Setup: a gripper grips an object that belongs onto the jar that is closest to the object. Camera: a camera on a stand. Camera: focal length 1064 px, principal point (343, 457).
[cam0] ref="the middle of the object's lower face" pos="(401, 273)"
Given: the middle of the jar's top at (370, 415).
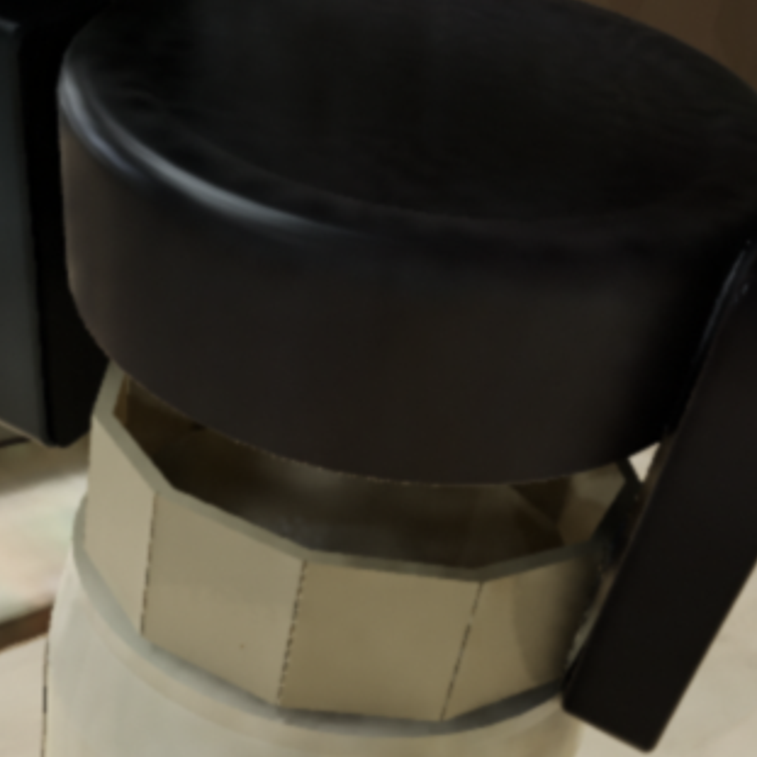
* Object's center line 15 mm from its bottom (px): (437, 77)
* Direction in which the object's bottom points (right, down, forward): [-0.12, 0.76, 0.64]
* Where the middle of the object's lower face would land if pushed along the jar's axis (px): (373, 404)
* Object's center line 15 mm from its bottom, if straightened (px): (445, 67)
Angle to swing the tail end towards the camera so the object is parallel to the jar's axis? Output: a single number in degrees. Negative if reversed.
-11
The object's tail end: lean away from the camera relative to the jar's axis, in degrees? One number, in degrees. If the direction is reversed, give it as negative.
-11
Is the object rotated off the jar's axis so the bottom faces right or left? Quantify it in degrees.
Right, 1°
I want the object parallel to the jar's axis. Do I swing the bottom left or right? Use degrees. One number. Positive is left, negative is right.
1
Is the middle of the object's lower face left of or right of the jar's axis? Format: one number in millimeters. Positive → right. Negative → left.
0.1
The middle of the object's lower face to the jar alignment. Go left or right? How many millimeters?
Left, 0.1 mm
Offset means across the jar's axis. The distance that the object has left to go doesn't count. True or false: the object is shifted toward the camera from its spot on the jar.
False
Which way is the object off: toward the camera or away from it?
Away from the camera, 2.1 mm.
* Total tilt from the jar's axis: 11°
